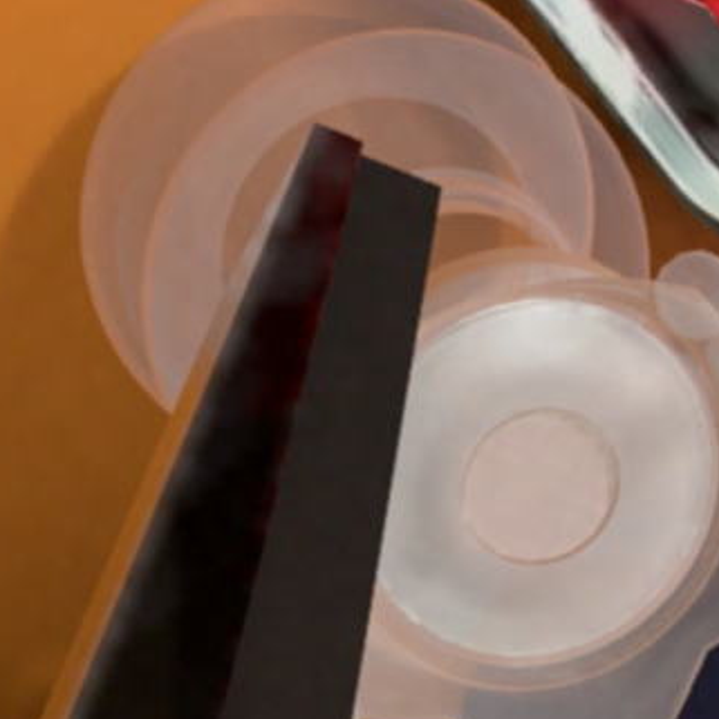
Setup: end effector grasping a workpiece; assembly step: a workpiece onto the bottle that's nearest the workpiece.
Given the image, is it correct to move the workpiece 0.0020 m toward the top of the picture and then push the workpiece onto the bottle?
No. Tilt the workpiece's back end 5.0° right and 2.7° toward the top of the picture, pivoting on its leading end. Then make that move, and slide it straight on.

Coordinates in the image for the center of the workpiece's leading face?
[515, 429]

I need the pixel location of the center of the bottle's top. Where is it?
[455, 342]

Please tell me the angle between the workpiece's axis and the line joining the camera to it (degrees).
22.9

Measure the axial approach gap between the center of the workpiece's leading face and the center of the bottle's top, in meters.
0.0286

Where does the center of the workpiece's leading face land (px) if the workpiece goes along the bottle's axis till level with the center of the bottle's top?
[457, 357]
